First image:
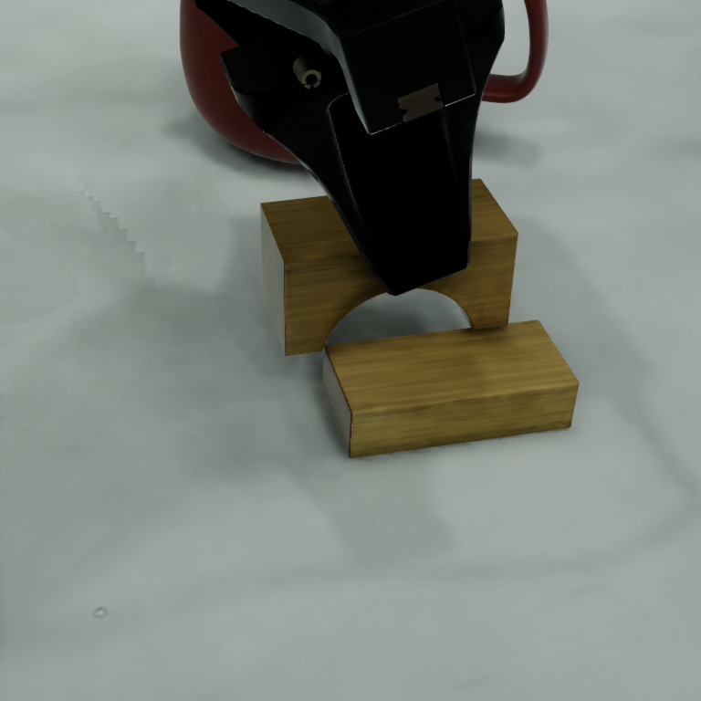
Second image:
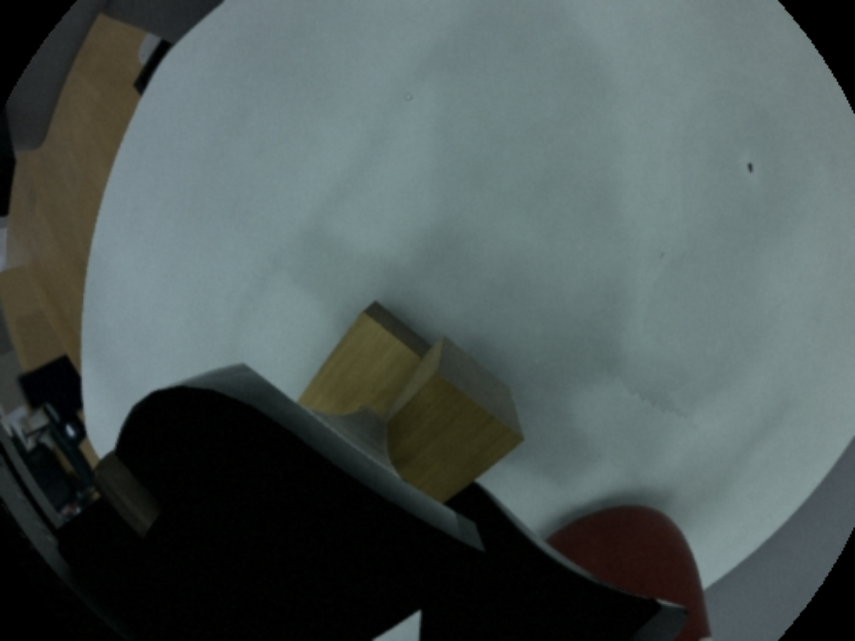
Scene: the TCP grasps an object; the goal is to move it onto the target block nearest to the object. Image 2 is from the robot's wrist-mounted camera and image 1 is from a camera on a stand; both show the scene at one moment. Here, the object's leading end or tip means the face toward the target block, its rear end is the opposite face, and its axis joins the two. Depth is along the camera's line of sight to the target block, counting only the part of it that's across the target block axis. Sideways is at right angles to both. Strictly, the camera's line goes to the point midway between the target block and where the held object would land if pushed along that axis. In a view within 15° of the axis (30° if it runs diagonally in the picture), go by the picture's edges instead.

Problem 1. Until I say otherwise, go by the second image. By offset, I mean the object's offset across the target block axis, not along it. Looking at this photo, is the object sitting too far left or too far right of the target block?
It's sitting too far right.
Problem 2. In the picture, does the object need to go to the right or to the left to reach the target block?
It needs to go to the left.
